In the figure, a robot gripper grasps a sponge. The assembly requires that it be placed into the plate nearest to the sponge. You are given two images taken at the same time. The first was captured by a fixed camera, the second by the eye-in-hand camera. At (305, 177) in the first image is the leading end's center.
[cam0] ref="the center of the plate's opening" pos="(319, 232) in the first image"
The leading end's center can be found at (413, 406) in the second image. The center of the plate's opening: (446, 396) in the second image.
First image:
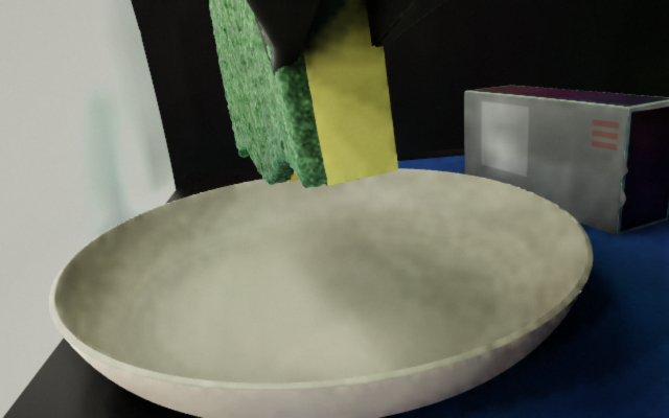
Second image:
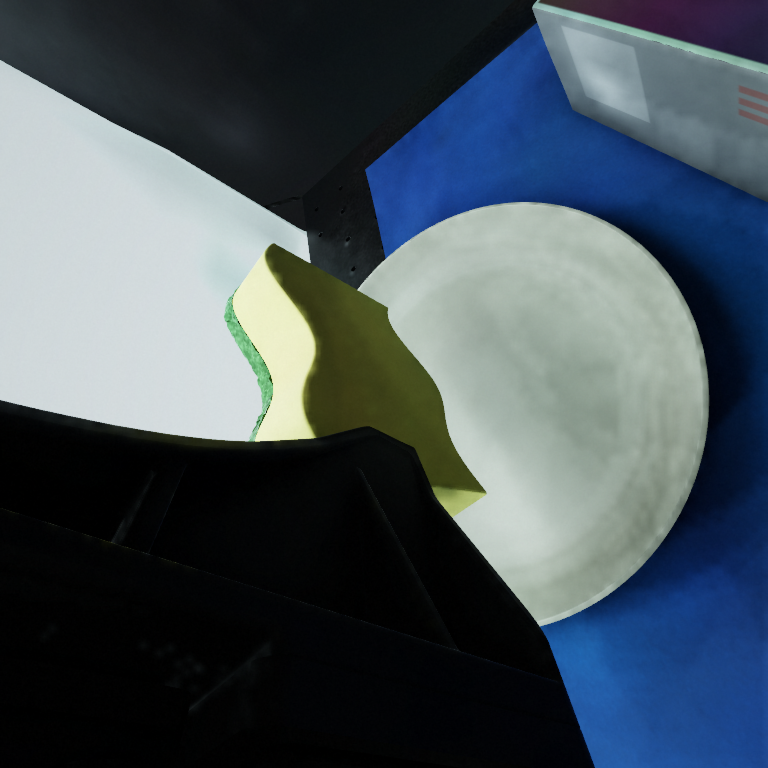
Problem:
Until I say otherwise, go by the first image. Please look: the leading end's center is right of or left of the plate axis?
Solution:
Left
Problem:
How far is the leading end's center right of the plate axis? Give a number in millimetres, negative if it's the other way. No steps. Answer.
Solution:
-3.6
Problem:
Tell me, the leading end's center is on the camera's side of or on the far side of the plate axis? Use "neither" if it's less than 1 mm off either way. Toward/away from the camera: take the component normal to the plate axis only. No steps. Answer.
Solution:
Camera's side
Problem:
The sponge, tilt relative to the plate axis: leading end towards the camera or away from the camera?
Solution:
Towards
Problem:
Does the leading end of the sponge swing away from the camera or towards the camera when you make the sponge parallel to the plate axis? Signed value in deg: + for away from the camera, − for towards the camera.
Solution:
4
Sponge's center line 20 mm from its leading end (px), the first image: (294, 123)
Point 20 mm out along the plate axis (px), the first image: (315, 185)
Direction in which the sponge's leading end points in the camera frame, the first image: [0.17, 0.95, 0.25]
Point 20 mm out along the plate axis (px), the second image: (423, 386)
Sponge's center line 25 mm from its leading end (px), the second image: (372, 391)
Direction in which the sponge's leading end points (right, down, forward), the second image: [0.69, 0.26, 0.67]
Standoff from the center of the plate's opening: 25.9 mm
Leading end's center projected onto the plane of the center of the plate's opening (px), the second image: (444, 416)
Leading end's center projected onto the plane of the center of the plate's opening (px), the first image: (311, 242)
